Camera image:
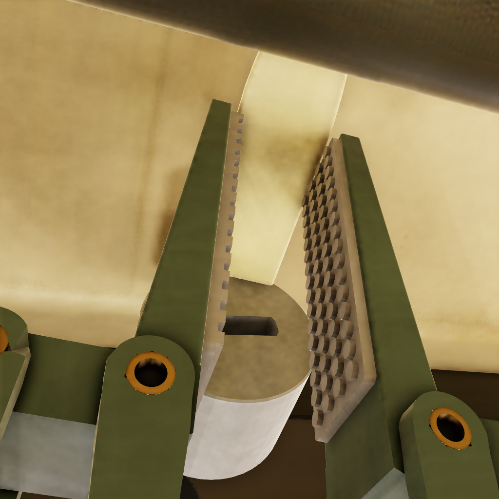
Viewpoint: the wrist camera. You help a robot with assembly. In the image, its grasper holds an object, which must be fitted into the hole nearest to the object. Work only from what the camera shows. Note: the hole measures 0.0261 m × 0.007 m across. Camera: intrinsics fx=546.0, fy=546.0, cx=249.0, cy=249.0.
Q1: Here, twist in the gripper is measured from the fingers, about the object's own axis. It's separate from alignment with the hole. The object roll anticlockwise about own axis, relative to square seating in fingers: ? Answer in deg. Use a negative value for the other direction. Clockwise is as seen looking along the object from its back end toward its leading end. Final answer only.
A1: -1
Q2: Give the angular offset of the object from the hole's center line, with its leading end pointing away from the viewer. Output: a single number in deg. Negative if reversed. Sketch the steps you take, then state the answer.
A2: If it were straight, the object would be seen about 51° from end-on
It's seen about 53° from end-on
Its back end leans 53 - 51 = 2° away from the viewer, so its leading end points toward the viewer
Answer: -2
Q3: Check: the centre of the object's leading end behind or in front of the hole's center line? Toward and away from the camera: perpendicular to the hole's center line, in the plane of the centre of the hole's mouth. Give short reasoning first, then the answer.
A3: Leading end at (235, 275), hole at (231, 324)
Gap along the axis ≈ 2.2 mm
Pushed straight in, it lands at (233, 281)
Its miss has a component of 42.2 px away from the viewer
Scale that way ≈ 2.41 px/mm
Offset = 42.2 / 2.41 = 17.5 mm
Answer: Behind
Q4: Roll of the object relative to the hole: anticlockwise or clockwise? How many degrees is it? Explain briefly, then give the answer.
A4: Across its leading end, its midline runs from (197, 267) to (272, 283)
Matched to the hole, that would run from (197, 272) to (271, 278)
So it's rolled about 13° clockwise
Answer: 13° clockwise
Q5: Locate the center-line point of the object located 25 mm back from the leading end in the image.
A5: (258, 203)
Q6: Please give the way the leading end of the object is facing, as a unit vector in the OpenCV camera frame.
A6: [-0.26, 0.79, 0.55]
